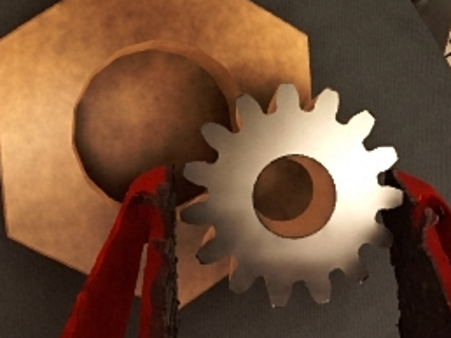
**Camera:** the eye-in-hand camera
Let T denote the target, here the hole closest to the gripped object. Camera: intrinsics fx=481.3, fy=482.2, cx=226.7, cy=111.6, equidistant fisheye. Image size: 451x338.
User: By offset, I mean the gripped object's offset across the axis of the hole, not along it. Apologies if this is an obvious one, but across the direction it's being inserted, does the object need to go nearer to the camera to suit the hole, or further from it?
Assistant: nearer
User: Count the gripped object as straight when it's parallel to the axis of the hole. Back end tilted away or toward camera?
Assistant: toward
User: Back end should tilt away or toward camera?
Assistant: away
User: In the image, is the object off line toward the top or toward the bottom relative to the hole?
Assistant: Toward the bottom
